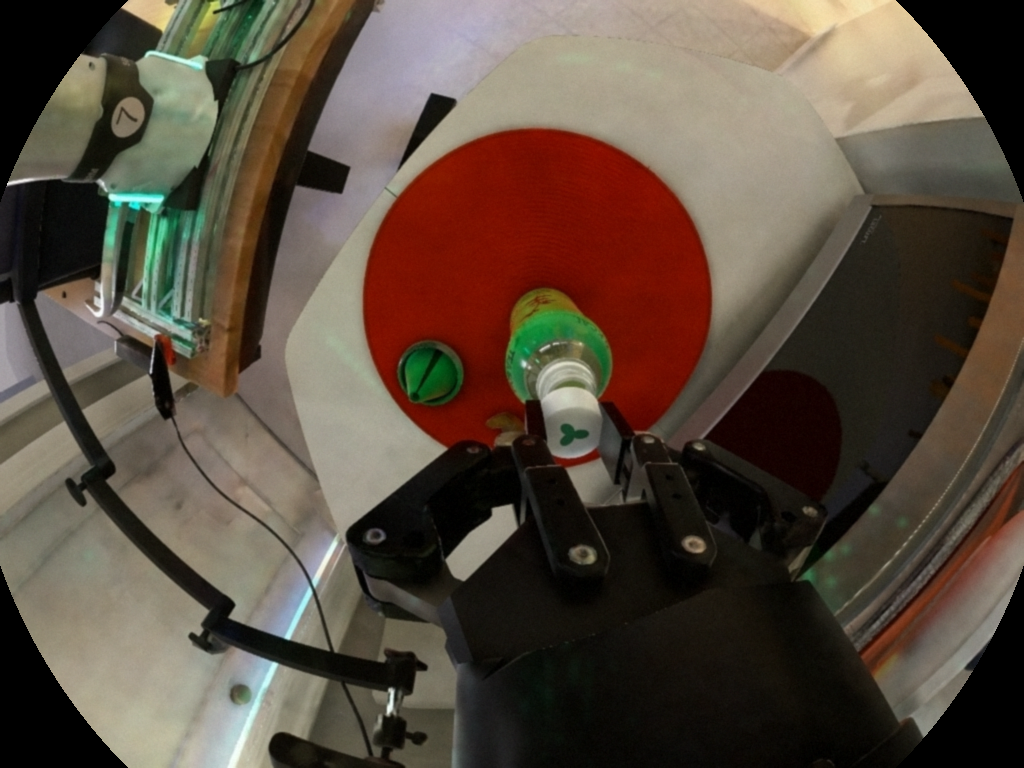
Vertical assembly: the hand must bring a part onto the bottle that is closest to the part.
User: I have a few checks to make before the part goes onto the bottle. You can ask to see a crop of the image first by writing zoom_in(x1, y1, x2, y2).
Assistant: zoom_in(520, 340, 640, 460)
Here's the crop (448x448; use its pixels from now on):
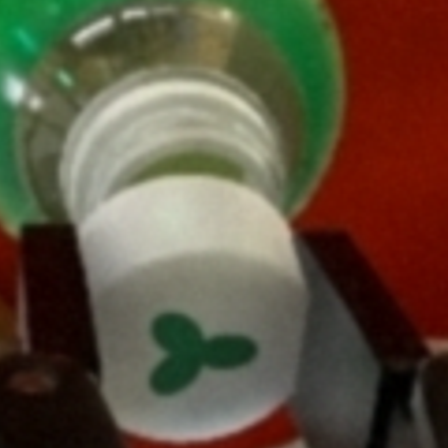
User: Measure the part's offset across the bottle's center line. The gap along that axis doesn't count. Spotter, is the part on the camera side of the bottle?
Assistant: No
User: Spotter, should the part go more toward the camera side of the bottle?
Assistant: Yes
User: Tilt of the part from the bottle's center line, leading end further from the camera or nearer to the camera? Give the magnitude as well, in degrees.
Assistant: Nearer, 10.6 degrees
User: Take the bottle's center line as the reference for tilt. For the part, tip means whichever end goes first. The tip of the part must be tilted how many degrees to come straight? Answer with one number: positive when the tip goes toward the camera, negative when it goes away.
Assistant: -10.6°
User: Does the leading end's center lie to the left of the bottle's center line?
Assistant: Yes
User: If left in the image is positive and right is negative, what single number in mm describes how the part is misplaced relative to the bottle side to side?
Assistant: +3 mm
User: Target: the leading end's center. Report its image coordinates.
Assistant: [178, 272]
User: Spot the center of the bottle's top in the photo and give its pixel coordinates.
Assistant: [190, 227]
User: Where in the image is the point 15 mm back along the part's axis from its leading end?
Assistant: [194, 346]
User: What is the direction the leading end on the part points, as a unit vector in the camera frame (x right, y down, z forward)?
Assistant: [-0.01, -0.53, 0.85]
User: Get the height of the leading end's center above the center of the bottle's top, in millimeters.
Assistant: 8 mm
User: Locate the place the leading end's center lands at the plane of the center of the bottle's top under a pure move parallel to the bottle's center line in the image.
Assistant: [171, 246]
